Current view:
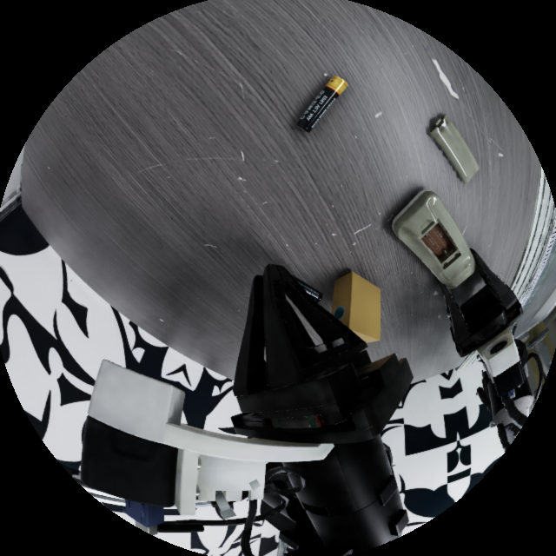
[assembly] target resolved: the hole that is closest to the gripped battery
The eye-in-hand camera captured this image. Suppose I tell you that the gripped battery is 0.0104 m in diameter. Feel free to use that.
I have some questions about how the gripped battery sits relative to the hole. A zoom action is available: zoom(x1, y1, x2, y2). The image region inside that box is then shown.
zoom(280, 260, 380, 360)
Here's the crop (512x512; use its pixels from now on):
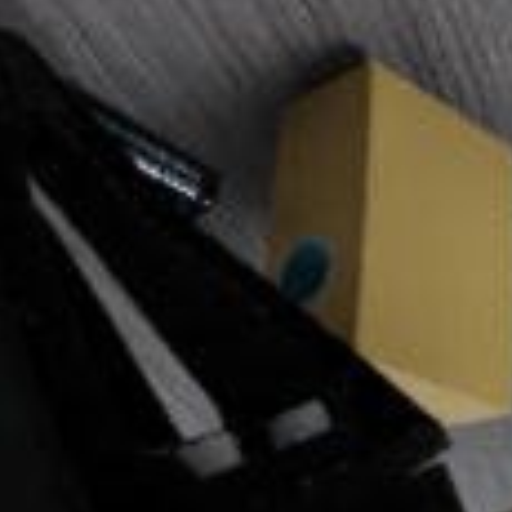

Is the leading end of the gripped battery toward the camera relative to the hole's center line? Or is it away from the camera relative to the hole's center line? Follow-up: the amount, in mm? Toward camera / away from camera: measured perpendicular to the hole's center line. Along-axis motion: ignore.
Toward, 0.7 mm
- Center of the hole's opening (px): (304, 273)
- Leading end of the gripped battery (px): (200, 194)
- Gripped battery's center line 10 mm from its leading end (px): (156, 168)
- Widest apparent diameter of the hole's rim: 70 px
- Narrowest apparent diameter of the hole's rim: 42 px
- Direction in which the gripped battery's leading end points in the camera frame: [0.80, 0.45, 0.40]
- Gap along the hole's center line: 26.7 mm
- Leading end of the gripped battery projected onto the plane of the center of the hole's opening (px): (318, 248)
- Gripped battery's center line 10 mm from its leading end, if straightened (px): (151, 171)
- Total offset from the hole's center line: 5.0 mm
